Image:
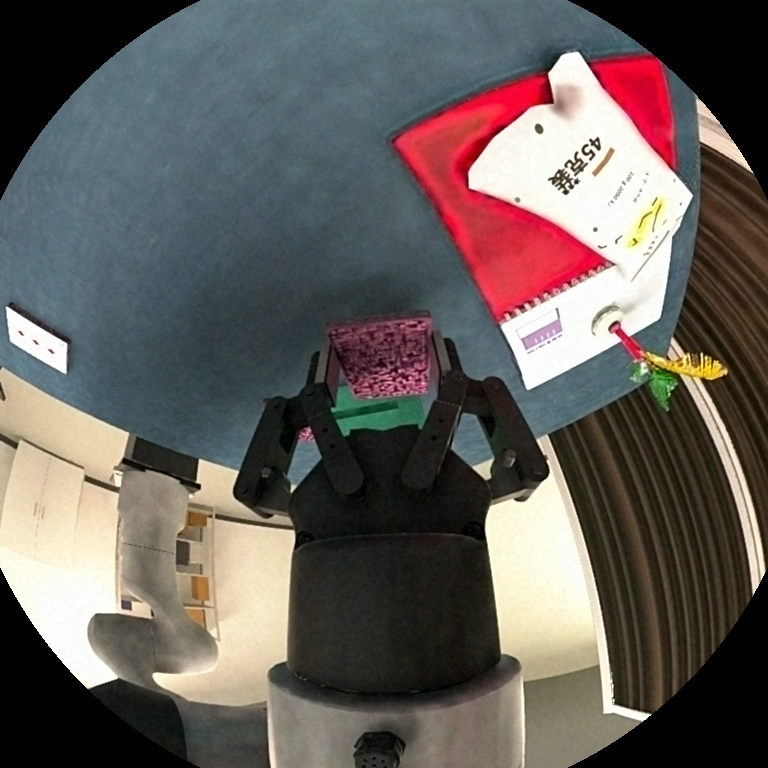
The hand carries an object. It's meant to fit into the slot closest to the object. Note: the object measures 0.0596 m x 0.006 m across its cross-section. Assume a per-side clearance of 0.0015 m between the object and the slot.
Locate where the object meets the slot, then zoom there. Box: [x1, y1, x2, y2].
[250, 240, 500, 490]
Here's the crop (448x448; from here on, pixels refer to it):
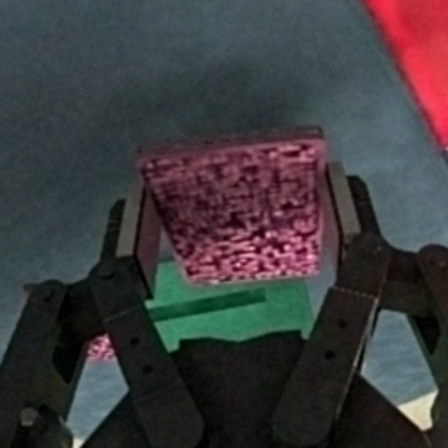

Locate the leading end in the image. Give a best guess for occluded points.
(252, 274)

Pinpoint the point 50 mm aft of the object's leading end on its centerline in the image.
(241, 212)

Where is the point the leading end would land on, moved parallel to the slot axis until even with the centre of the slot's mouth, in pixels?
(259, 312)

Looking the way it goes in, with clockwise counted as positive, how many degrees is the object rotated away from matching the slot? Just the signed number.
+6

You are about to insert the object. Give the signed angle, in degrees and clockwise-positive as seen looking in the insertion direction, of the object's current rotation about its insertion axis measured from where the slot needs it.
+6°

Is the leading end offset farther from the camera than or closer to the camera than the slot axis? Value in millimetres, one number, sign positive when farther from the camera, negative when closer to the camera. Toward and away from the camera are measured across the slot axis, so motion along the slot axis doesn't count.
-11.5

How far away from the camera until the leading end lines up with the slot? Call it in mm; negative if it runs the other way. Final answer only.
+11.5

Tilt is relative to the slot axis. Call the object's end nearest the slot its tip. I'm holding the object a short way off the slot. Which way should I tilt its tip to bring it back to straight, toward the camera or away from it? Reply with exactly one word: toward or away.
toward

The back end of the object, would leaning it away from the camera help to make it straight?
Yes
